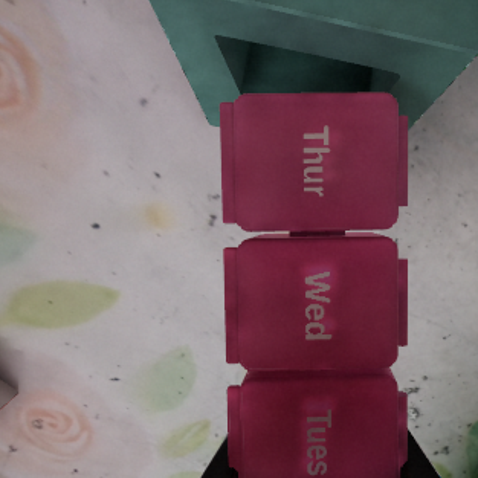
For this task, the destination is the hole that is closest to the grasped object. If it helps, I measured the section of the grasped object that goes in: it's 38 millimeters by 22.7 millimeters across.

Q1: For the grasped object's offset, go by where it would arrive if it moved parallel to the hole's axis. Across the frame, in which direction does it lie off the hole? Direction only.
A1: right
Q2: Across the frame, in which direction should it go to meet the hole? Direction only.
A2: left
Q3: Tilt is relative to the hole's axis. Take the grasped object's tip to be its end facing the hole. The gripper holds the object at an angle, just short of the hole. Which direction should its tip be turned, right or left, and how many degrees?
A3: Right, 9.8 degrees
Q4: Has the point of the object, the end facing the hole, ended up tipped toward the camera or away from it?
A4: Toward the camera
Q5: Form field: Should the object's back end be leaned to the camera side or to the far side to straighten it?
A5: The back end should be leaned 8.7° to the camera side.
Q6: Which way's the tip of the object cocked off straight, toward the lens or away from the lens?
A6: Toward
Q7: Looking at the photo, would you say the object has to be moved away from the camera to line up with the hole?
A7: Yes
